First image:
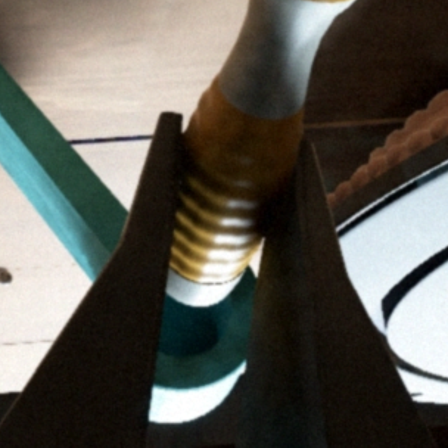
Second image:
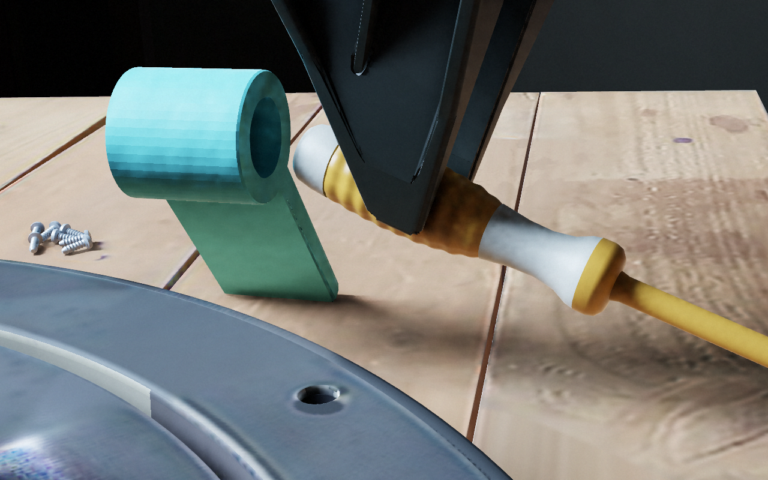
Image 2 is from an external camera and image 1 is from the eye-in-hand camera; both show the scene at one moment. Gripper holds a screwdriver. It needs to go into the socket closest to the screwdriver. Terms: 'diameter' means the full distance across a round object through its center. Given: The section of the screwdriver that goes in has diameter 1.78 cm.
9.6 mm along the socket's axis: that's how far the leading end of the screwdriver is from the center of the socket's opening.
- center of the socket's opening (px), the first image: (182,307)
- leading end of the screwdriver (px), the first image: (192,280)
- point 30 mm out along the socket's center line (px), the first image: (196,254)
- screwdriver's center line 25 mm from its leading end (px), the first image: (224,190)
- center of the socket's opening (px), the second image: (266,137)
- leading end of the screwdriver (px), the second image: (303,148)
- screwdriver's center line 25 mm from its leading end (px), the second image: (399,190)
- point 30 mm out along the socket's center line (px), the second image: (390,142)
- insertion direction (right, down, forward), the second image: [-0.95, -0.06, 0.30]
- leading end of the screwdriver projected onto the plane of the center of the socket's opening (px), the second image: (264,147)
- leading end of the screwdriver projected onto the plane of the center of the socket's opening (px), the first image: (187,296)
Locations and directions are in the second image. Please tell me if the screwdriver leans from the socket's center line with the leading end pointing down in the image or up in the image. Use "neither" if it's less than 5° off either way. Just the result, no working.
up
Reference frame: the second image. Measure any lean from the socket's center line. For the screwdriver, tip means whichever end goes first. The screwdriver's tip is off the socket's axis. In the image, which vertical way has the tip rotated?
Up
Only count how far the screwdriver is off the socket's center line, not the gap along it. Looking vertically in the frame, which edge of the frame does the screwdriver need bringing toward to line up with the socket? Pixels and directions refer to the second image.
The top edge
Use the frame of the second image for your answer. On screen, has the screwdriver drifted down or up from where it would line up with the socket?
Down
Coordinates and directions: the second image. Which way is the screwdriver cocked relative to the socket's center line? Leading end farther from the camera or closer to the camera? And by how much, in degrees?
3° farther
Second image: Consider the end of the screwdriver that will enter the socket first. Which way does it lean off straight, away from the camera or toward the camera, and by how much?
Away from the camera, 3°
